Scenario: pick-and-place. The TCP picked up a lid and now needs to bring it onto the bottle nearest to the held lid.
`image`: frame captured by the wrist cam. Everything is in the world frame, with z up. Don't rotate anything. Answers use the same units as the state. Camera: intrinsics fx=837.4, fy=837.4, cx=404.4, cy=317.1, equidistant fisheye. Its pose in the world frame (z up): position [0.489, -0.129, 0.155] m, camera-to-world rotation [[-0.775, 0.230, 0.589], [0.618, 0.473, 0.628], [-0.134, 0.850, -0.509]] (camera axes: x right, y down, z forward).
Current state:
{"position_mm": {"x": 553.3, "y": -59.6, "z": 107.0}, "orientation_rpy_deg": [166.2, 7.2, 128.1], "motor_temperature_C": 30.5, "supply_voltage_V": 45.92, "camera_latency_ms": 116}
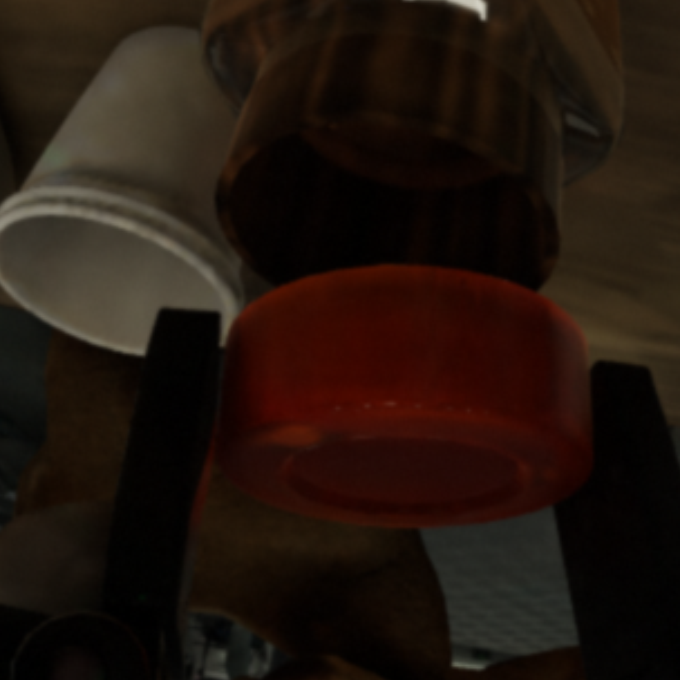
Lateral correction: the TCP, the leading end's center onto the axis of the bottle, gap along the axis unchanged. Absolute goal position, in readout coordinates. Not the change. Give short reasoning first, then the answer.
Now at {"x": 553.3, "y": -59.6, "z": 107.0}
Move by {"x": -9.4, "y": -16.7, "z": 0.0}
x: 553.3 - 9.4 = 543.9
y: -59.6 - 16.7 = -76.3
z: 107.0 + 0.0 = 107.0
Answer: {"x": 543.9, "y": -76.3, "z": 107.0}
